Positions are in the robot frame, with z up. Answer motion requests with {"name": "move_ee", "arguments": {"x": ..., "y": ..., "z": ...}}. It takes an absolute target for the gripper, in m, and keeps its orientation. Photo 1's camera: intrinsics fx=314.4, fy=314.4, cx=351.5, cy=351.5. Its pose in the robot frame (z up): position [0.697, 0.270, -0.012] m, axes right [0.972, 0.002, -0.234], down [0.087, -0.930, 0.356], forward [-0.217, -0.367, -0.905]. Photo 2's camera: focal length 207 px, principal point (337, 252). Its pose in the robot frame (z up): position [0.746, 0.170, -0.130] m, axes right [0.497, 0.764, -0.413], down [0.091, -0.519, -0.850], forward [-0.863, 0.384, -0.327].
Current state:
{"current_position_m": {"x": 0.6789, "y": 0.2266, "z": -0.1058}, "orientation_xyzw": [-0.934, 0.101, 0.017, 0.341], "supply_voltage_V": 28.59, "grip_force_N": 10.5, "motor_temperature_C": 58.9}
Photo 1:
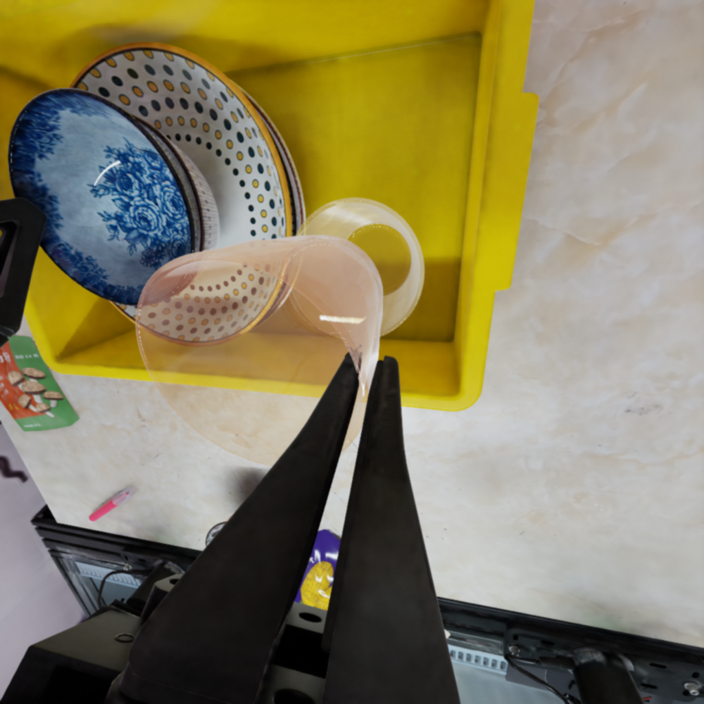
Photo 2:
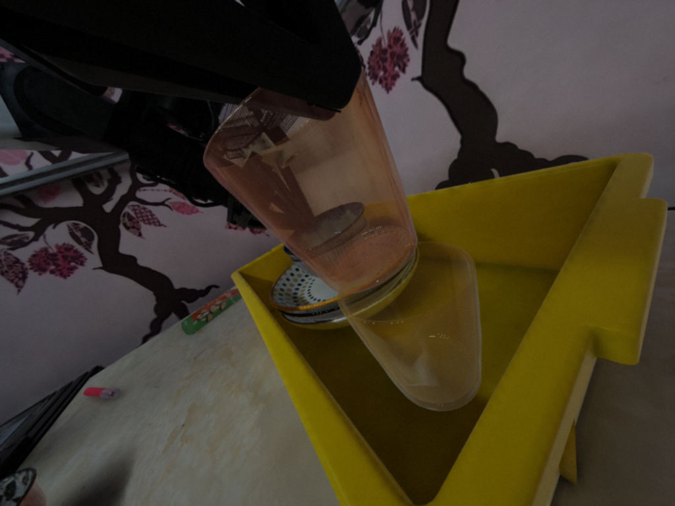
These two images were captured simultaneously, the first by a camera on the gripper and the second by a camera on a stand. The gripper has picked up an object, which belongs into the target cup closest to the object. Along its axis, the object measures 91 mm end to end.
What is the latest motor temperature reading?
58.9 C
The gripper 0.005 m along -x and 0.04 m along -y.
{"name": "move_ee", "arguments": {"x": 0.6739, "y": 0.1866, "z": -0.1058}}
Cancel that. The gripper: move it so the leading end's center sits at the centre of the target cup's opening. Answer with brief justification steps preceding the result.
Now at {"x": 0.6789, "y": 0.2266, "z": -0.1058}
Move by {"x": 0.0097, "y": 0.0075, "z": -0.0149}
x: 0.6789 + 0.0097 = 0.6886
y: 0.2266 + 0.0075 = 0.2341
z: -0.1058 - 0.0149 = -0.1207
Answer: {"name": "move_ee", "arguments": {"x": 0.6886, "y": 0.2341, "z": -0.1207}}
